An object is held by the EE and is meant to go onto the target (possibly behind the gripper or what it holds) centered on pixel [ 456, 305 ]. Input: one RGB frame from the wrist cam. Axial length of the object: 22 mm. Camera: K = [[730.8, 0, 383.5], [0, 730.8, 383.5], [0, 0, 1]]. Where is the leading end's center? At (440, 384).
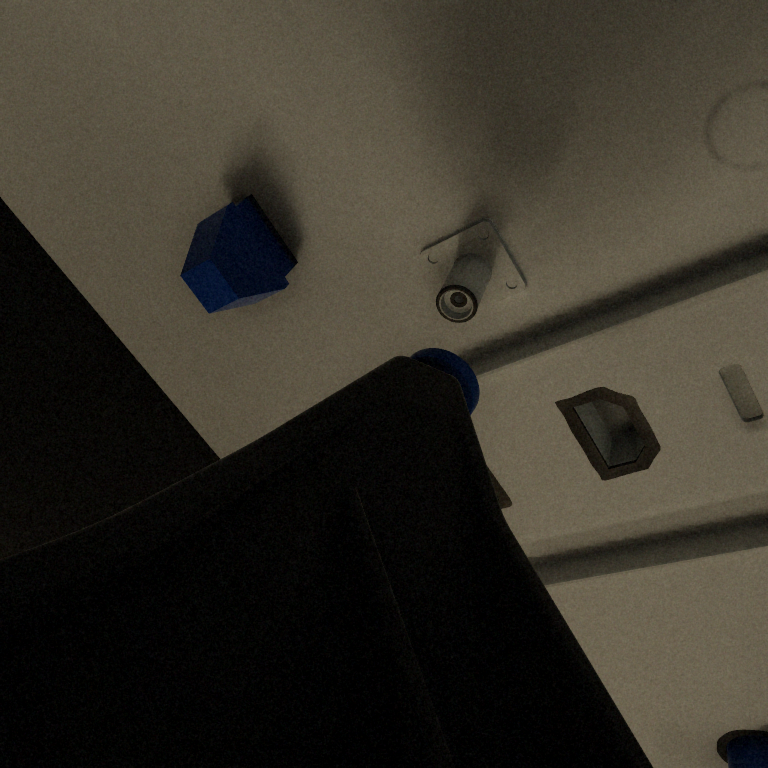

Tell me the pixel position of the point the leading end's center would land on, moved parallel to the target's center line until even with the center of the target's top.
(467, 322)
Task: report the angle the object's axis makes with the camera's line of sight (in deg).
35.6°
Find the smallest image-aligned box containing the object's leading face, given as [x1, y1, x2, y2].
[402, 346, 480, 420]
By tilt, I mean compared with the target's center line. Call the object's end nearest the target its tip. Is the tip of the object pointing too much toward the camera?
No
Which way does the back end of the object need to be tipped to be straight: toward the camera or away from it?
The back end needs to be tipped away from the camera.
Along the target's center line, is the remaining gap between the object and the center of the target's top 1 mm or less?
No
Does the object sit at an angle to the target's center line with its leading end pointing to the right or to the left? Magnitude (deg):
Right, 9.6°
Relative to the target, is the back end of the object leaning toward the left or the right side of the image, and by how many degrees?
Toward the left side, 9.6 degrees
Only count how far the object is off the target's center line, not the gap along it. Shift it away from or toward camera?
Toward
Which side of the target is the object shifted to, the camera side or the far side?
The far side, 2.7 mm.
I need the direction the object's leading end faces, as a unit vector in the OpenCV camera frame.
[0.43, -0.45, 0.78]
